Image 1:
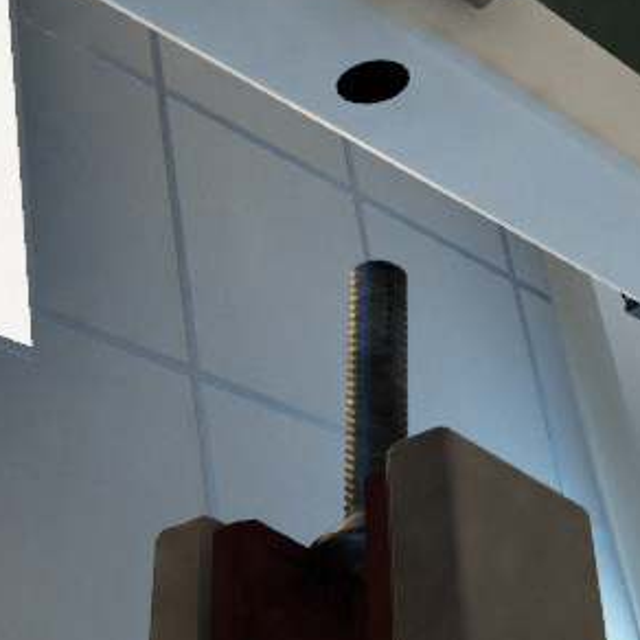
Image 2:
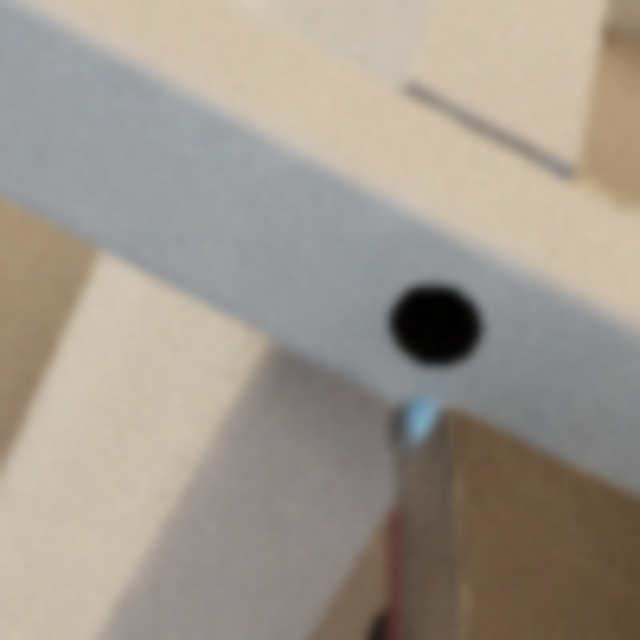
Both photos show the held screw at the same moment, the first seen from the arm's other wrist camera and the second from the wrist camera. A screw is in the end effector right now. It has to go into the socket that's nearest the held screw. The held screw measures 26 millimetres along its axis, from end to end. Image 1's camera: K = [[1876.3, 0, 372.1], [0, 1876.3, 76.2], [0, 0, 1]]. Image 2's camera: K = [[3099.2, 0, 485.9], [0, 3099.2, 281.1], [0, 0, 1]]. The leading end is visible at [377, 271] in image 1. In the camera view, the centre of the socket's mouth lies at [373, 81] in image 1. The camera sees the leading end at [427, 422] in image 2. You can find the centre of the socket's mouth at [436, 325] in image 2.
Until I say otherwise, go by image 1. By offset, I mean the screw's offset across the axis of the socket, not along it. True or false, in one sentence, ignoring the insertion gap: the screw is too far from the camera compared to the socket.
True, it is too far from the camera.

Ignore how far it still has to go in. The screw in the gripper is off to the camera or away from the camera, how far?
Away from the camera, 1.7 mm.

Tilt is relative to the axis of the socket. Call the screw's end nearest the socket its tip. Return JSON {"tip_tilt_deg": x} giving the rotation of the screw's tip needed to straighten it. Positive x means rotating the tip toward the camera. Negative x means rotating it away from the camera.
{"tip_tilt_deg": 5}

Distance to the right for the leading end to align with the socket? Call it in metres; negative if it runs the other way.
0.0026

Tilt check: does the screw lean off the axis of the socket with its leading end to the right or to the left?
Right

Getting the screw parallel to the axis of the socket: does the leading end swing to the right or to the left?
Left
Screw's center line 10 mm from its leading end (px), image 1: [377, 378]
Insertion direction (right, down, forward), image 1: [-0.16, -0.80, 0.58]
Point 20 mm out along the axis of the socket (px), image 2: [399, 479]
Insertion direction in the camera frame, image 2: [0.10, -0.47, 0.88]
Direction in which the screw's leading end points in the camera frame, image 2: [-0.08, -0.48, 0.88]
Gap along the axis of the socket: 0.0174 m
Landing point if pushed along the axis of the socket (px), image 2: [457, 292]
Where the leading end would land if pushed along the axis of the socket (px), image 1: [345, 98]

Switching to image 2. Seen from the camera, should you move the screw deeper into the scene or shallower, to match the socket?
Deeper
